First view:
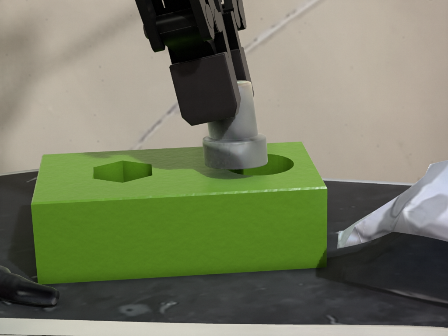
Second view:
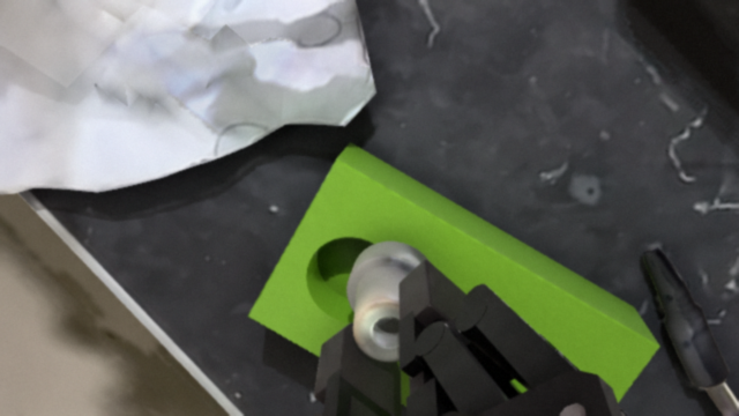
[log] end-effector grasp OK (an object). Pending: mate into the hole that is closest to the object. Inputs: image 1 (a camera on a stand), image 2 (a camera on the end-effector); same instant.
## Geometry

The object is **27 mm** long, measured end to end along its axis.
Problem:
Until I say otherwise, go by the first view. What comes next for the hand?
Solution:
Tilt the object's rear end 8.5° towards the camera, pivoting on its leading end. Move the object 7.5 mm right and 7.8 mm away from the camera. Then push it straight in.
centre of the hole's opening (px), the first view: (259, 164)
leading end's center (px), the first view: (236, 164)
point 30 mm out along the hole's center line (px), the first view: (257, 76)
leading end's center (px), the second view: (394, 278)
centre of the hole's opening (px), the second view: (351, 280)
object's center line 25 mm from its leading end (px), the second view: (377, 330)
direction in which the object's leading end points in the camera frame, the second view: [0.17, -0.35, 0.92]
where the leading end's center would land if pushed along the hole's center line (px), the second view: (394, 275)
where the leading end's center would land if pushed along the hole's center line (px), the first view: (236, 172)

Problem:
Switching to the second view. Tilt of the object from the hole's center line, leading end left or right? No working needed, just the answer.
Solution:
right
